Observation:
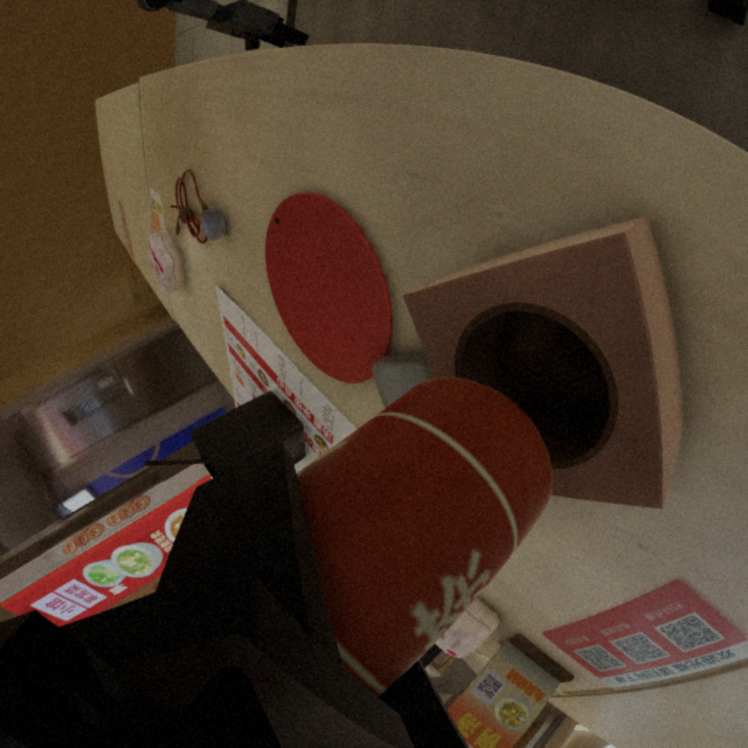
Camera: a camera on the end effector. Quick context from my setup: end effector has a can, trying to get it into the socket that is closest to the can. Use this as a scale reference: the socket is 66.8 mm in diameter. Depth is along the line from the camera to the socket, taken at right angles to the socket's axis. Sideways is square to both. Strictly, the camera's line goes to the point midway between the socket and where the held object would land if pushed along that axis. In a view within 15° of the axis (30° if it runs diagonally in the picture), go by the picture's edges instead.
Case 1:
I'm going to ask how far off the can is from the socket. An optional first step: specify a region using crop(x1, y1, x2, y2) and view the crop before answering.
crop(250, 298, 700, 748)
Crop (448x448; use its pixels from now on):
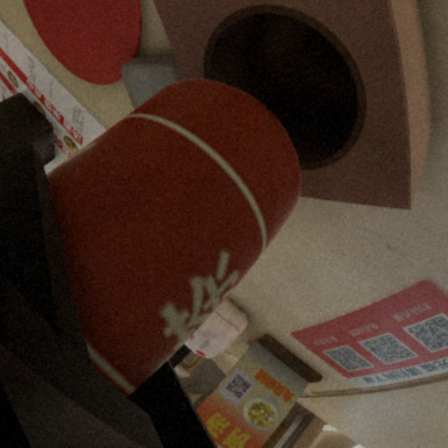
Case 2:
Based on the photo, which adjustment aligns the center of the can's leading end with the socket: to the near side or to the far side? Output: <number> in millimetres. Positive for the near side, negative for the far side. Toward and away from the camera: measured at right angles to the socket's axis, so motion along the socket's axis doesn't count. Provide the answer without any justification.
12.1
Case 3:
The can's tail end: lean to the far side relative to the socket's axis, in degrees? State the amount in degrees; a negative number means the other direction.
4
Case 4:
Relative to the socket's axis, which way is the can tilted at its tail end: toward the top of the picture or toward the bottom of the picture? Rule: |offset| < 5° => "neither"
neither
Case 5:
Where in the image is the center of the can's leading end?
[235, 142]
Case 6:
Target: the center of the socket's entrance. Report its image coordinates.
[277, 94]
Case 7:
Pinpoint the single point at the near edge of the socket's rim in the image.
[326, 38]
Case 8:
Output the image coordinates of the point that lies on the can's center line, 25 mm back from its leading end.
[194, 184]
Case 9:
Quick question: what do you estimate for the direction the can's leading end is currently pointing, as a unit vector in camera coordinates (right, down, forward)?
[0.72, -0.48, 0.51]
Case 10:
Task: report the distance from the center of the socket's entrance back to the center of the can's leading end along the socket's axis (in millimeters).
22.6 mm
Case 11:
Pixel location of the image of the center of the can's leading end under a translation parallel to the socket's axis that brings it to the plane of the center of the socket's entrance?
[264, 112]
